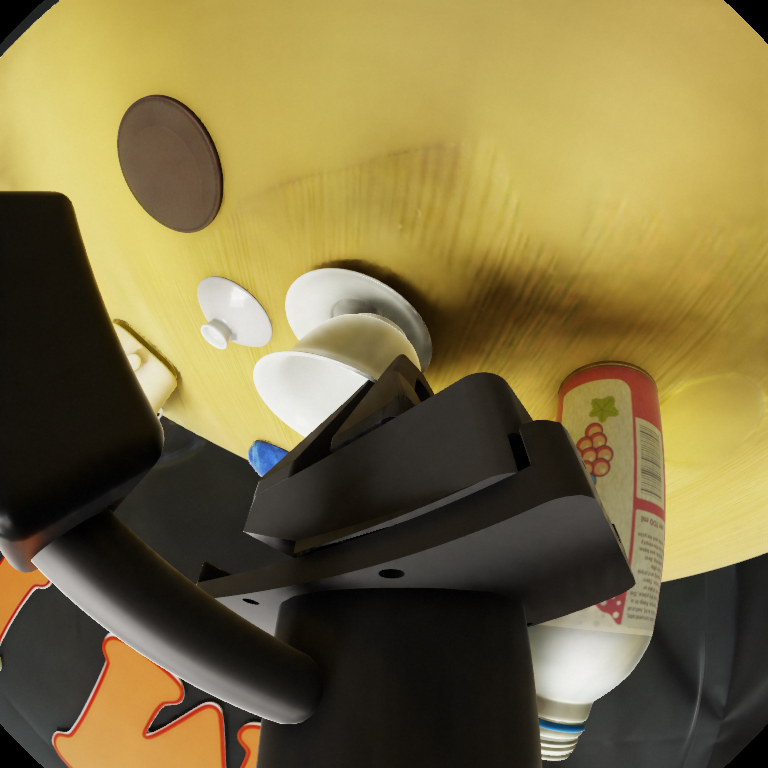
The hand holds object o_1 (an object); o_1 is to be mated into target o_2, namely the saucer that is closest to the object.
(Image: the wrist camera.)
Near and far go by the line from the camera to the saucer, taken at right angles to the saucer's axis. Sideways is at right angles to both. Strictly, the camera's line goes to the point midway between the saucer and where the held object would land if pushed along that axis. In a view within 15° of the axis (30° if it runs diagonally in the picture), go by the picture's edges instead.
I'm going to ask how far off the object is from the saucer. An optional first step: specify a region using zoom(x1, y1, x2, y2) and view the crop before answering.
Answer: zoom(210, 140, 520, 450)
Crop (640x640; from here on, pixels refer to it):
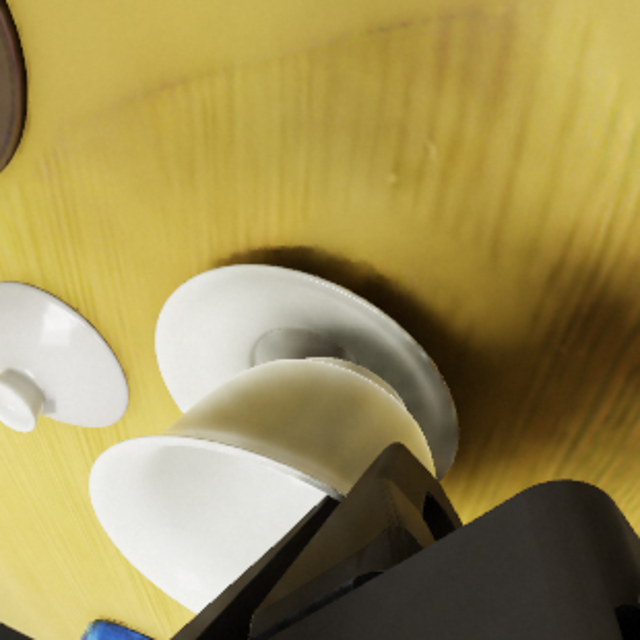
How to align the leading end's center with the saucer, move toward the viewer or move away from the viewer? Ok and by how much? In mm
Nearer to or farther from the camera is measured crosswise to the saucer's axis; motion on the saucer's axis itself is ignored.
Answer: away, 14.9 mm
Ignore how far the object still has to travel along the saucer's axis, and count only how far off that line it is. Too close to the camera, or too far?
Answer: Too close.
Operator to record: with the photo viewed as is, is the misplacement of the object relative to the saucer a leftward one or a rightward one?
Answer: Rightward
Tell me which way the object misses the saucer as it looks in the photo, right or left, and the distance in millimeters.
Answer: Right, 11.7 millimeters
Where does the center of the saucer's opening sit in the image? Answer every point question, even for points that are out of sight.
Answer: [297, 403]
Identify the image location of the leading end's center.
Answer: [343, 409]
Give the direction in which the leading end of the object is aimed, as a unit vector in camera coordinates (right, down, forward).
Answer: [0.34, -0.77, 0.54]
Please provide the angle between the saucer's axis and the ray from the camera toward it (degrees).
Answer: 53 degrees
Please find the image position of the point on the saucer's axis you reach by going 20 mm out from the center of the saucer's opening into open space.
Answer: [266, 455]
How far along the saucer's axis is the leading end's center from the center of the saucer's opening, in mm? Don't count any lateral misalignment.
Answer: 5.8 mm
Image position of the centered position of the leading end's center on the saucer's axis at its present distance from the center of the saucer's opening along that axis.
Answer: [288, 417]
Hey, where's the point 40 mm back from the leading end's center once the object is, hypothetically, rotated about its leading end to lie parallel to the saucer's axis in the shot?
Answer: [280, 531]
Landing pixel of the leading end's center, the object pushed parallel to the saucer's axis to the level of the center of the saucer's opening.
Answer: [351, 394]
